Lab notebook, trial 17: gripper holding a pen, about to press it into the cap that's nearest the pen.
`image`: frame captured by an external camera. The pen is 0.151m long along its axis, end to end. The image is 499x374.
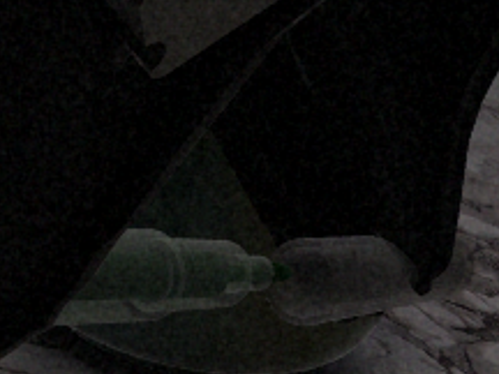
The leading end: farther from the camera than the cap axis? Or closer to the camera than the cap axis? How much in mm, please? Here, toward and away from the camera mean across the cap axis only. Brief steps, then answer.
Leading end at x=291, y=272, cap at x=301, y=282
Gap along the axis ≈ 5.4 mm
Pushed straight in, it lands at x=313, y=269
Its miss has a component of 13.4 px closer to the camera
Scale that way ≈ 7.34 px/mm
Offset = 13.4 / 7.34 = 1.8 mm
Answer: 1.8 mm closer

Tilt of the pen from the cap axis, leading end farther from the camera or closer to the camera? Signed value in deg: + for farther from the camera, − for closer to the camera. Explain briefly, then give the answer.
If it were straight, the pen would be seen about 29° from end-on
It's seen about 34° from end-on
Its tail end leans 34 - 29 = 5° farther from the camera, so its leading end points closer to the camera
Answer: -5

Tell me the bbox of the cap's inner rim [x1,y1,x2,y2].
[270, 247, 332, 317]

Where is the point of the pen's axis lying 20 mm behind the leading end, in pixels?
x=189, y=274

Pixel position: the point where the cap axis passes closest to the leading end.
x=279, y=285
